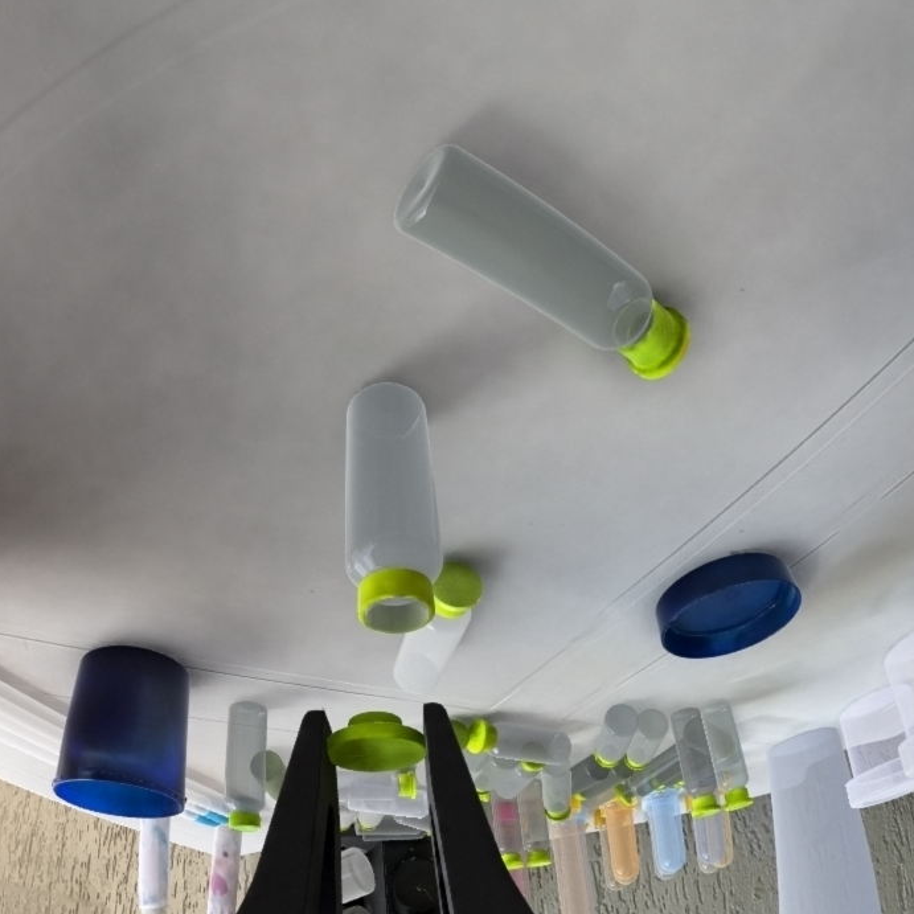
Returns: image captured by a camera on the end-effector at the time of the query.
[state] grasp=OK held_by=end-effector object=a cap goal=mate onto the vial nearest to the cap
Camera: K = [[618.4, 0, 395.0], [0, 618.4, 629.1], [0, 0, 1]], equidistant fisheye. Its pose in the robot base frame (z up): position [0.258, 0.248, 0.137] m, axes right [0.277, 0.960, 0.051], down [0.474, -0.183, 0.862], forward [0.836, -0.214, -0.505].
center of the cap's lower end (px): (375, 721)
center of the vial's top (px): (397, 615)
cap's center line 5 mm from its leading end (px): (376, 748)
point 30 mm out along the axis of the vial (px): (406, 773)
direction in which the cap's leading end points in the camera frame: [-0.05, -0.85, 0.53]
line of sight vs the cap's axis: 66 degrees
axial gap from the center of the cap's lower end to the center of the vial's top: 18.6 mm
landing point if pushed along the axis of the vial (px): (371, 630)
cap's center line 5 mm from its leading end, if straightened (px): (376, 748)
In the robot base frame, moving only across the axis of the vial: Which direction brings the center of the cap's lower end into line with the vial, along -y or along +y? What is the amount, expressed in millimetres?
+y, 6.0 mm
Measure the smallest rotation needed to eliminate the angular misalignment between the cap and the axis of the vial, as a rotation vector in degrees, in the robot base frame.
[0, 2, 0]
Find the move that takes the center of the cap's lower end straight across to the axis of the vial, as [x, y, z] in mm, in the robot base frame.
[-3.5, 6.0, 0.0]
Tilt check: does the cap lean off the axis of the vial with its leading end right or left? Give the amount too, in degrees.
0 degrees
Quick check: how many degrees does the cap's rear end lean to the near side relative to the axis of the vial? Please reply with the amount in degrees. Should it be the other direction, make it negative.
2
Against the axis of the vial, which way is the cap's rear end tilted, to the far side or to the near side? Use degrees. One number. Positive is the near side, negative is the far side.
2
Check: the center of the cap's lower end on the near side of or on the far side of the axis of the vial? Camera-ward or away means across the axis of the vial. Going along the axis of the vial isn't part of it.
far side
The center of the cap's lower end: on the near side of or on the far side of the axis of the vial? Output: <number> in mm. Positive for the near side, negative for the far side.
-5.0
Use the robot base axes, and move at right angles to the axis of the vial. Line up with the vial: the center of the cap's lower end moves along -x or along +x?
-x
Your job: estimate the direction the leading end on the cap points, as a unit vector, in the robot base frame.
[0.03, -0.01, -1.00]
